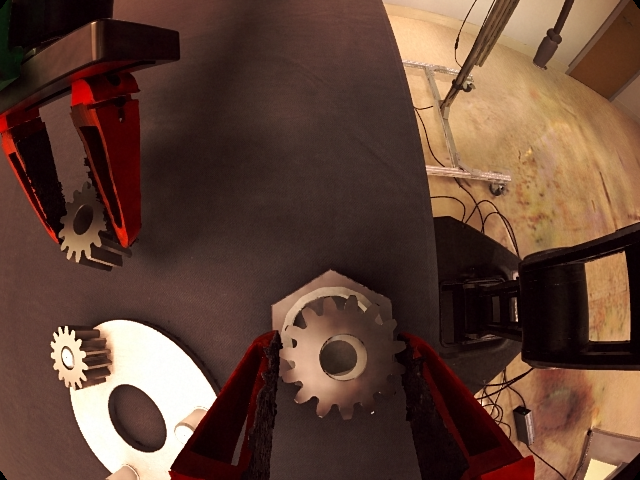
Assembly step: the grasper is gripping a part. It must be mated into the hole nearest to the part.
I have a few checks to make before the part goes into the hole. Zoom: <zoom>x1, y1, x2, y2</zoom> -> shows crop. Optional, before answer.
<zoom>210, 230, 420, 440</zoom>
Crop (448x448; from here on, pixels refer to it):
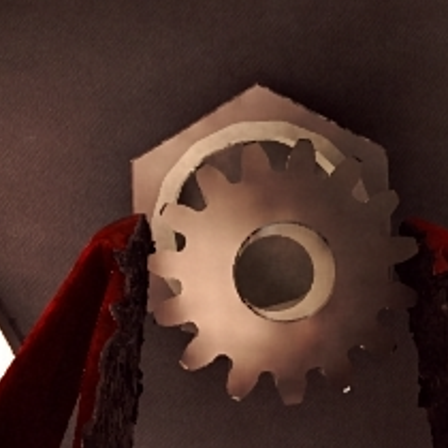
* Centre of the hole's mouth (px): (264, 230)
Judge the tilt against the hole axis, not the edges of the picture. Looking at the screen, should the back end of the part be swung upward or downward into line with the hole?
downward
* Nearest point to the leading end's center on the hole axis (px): (272, 241)
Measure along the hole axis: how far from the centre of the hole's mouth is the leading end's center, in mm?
Can't tell exactly from nearly end-on: roughly 8 to 23 mm. A look from the side would settle it.
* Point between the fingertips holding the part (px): (278, 252)
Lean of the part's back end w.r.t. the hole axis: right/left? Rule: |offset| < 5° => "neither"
neither
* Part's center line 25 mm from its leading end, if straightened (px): (290, 301)
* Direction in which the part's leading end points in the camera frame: [0.00, 0.43, 0.90]
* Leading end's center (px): (274, 273)
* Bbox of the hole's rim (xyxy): [167, 136, 357, 322]
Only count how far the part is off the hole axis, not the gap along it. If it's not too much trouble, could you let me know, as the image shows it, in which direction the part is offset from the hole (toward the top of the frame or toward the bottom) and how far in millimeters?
Toward the bottom of the frame, 6.4 mm
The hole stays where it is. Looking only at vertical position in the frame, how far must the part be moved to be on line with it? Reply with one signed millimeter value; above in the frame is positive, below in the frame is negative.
+6.4 mm
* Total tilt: 11°
